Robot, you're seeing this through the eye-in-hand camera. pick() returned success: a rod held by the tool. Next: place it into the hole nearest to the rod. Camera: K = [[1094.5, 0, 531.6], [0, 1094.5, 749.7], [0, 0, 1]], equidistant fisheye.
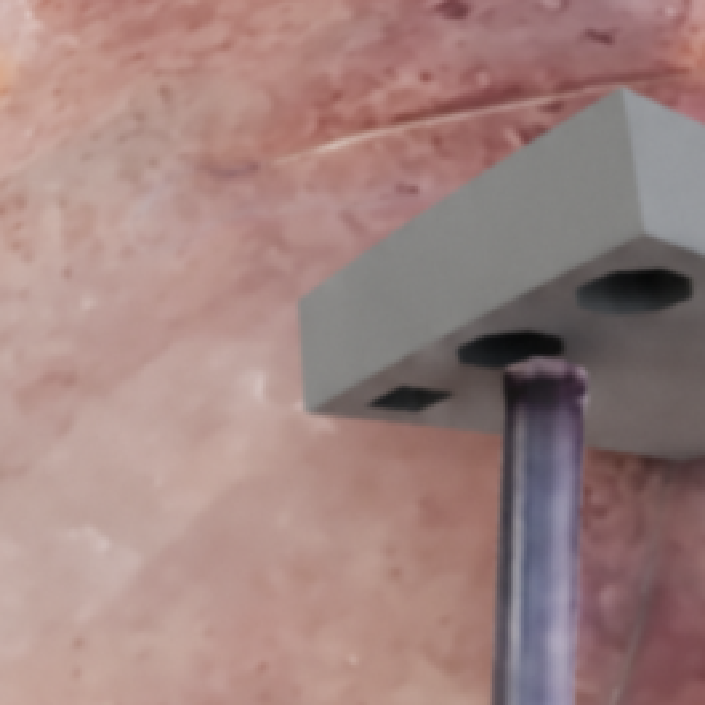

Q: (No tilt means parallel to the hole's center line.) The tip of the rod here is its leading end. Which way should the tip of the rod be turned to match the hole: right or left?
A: Left

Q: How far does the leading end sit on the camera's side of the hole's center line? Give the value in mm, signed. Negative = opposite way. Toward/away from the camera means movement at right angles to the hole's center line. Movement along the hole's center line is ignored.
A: -0.9
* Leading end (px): [546, 366]
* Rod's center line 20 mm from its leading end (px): [541, 496]
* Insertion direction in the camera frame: [-0.10, -0.99, -0.02]
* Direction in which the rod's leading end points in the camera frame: [0.04, -1.00, -0.02]
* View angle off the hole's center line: 70.4°
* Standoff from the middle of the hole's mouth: 2.9 mm
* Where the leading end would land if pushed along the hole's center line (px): [544, 348]
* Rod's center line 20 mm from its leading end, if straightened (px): [560, 496]
